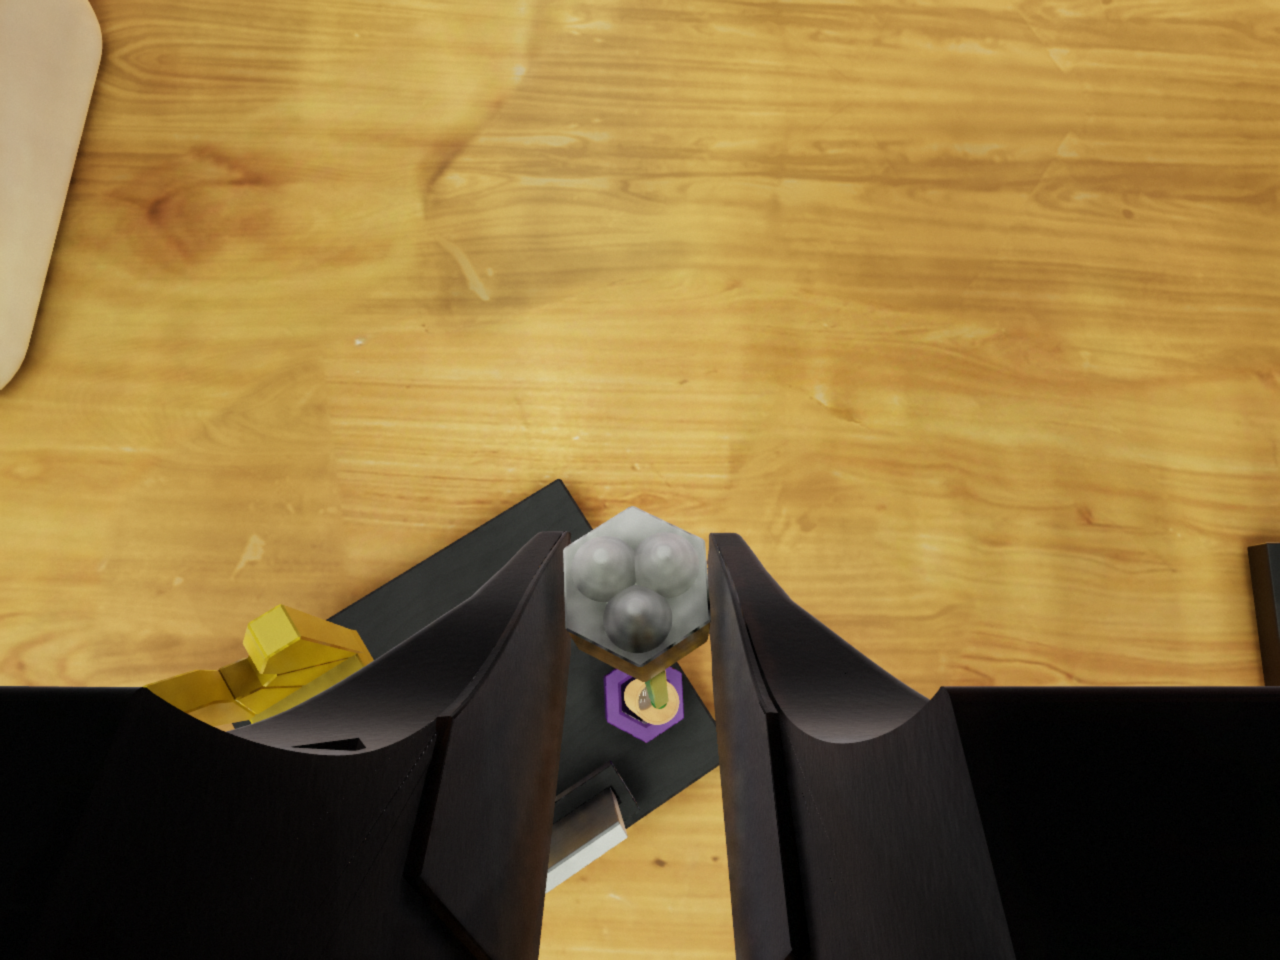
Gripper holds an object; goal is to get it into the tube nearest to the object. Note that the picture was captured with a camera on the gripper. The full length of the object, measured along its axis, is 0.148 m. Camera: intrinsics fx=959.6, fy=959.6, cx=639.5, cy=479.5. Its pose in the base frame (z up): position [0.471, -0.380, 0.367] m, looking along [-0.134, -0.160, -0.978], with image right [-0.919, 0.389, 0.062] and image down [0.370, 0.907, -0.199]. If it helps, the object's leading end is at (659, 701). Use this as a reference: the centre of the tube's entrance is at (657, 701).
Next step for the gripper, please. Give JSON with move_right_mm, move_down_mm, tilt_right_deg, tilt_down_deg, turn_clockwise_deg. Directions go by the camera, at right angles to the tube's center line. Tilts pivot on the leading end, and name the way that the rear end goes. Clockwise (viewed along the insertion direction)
{"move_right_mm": 0.3, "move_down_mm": 0.4, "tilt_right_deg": 6, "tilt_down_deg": 8, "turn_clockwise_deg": 0}
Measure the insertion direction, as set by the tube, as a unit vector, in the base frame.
[0.00, 0.00, -1.00]
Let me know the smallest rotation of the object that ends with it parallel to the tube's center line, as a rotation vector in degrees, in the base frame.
[-9, -2, 0]
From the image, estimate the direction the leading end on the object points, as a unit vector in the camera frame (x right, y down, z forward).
[0.04, 0.33, 0.94]
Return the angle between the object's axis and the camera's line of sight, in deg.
6°
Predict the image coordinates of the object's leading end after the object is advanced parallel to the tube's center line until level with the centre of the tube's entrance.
(656, 700)
